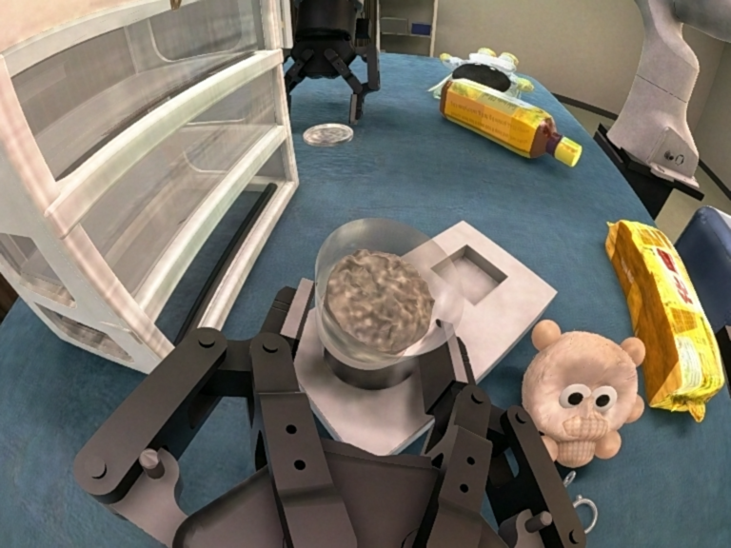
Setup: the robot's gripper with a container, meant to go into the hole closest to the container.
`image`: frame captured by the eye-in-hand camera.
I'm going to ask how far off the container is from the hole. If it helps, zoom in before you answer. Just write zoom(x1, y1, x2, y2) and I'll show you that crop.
zoom(230, 240, 450, 460)
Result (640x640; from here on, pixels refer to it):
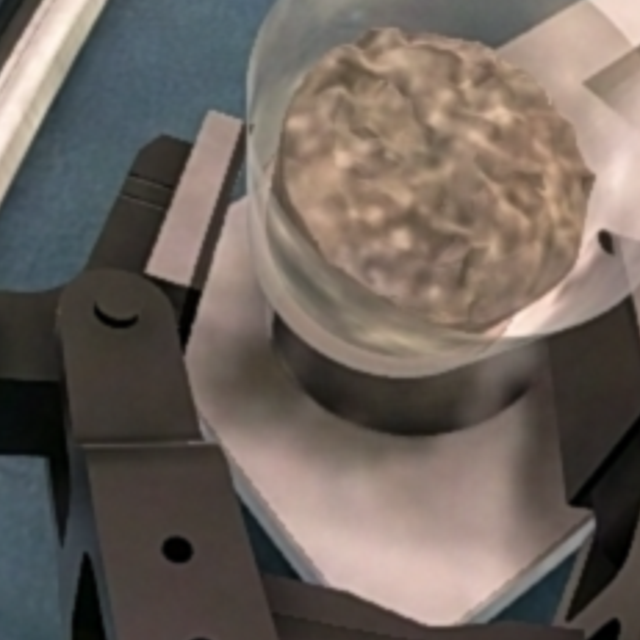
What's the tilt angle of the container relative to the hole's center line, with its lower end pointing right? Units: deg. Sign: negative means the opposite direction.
-16
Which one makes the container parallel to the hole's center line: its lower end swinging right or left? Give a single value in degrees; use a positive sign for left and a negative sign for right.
-16
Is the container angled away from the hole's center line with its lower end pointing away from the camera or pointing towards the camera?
away
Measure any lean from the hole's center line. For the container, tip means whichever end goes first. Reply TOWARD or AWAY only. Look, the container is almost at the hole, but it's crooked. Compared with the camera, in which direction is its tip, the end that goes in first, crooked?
AWAY
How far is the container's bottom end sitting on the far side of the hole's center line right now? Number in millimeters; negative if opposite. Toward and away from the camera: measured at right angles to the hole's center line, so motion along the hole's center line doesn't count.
4
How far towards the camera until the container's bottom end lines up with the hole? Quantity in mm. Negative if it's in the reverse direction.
4
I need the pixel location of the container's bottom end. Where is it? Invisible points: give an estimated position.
(391, 239)
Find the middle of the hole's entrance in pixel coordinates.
(414, 298)
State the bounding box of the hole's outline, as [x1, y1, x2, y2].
[266, 180, 561, 435]
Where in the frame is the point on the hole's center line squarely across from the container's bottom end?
(416, 259)
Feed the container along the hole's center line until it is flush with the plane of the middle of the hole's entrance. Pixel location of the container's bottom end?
(390, 279)
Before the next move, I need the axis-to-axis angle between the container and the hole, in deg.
18°
